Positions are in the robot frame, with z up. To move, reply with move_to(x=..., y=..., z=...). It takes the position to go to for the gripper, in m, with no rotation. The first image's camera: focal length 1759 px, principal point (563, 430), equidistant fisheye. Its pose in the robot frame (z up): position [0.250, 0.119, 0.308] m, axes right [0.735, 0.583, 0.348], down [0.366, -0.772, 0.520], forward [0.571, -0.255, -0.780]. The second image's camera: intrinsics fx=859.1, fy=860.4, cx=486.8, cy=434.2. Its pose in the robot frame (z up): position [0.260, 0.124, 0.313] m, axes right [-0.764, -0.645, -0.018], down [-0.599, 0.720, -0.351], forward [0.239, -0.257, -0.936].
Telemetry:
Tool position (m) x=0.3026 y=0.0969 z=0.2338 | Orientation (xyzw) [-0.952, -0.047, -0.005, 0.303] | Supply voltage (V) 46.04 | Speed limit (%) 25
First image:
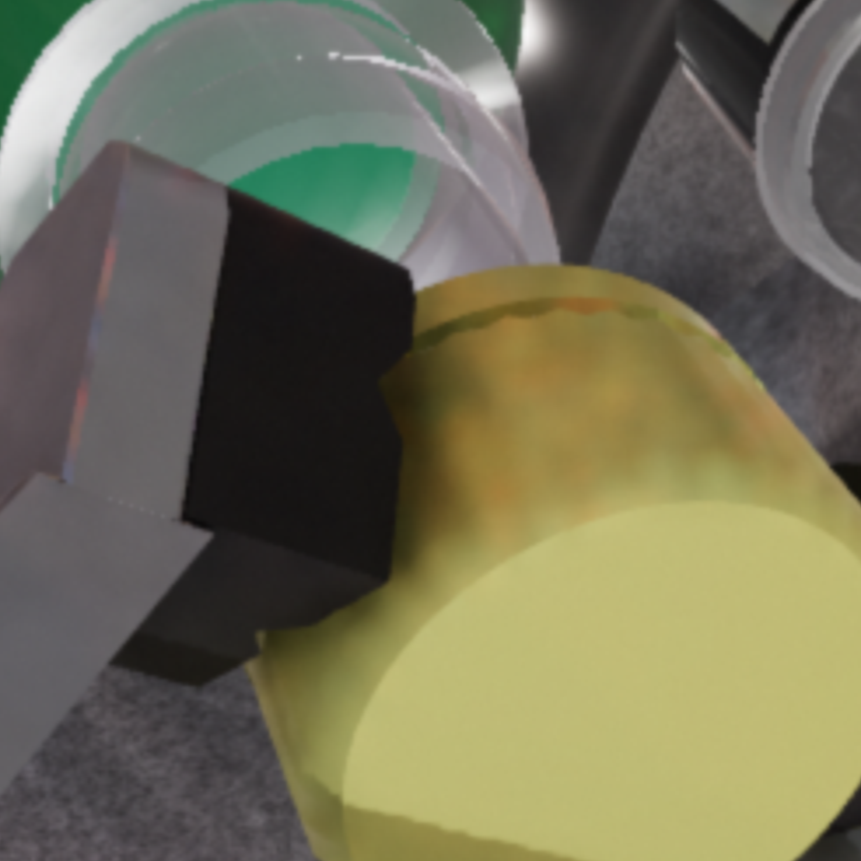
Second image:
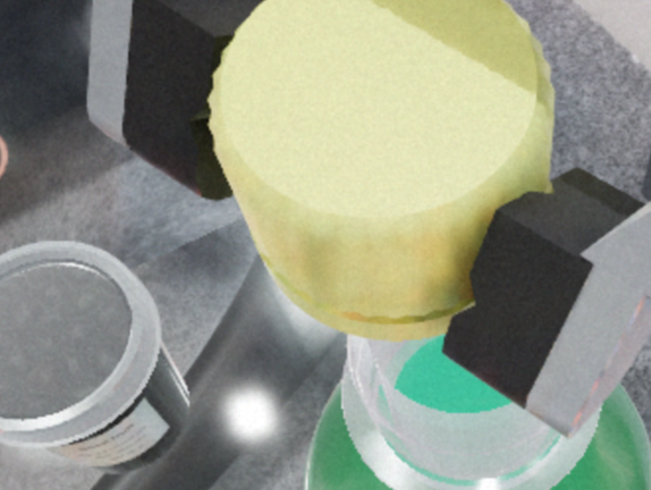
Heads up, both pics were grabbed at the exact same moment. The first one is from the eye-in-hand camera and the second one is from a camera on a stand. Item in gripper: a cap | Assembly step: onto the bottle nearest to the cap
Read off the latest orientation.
[-0.952, -0.047, -0.005, 0.303]
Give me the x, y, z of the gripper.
x=0.3026 y=0.0969 z=0.2338
